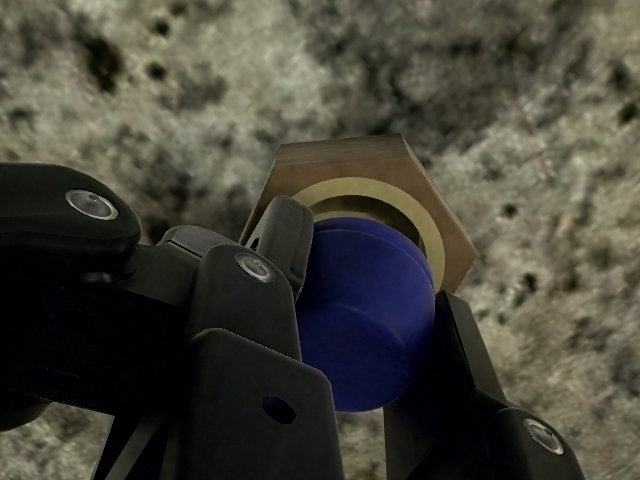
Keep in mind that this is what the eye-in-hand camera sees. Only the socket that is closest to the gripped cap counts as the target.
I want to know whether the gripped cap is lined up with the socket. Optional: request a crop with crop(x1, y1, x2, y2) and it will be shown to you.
crop(230, 30, 580, 380)
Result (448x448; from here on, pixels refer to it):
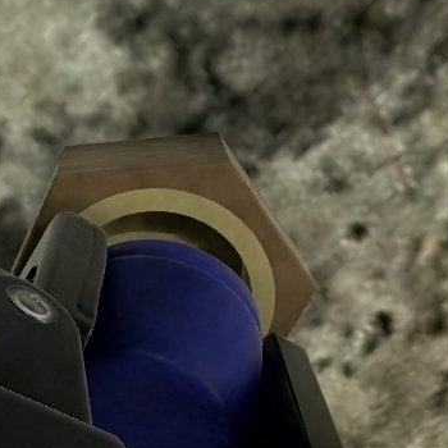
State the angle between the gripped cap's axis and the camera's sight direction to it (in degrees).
41
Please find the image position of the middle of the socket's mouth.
[154, 303]
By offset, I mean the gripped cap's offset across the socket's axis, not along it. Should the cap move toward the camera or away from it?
away
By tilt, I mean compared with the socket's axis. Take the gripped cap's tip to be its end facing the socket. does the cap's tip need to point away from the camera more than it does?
yes
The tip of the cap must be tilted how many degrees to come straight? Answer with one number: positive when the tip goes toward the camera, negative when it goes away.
-13°
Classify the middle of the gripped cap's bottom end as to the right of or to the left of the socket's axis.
right
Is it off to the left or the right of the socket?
right
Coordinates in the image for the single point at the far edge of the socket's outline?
[159, 387]
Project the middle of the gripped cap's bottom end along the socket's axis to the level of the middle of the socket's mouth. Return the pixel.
[159, 282]
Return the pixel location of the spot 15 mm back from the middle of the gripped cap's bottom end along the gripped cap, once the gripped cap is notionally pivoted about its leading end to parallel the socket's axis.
[165, 366]
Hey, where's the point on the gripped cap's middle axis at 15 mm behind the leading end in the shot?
[142, 385]
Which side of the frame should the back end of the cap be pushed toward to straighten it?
Right
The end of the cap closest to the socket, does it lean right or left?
It leans right.
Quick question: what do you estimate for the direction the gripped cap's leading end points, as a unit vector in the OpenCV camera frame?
[0.22, -0.59, 0.78]
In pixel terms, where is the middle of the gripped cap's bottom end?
[161, 316]
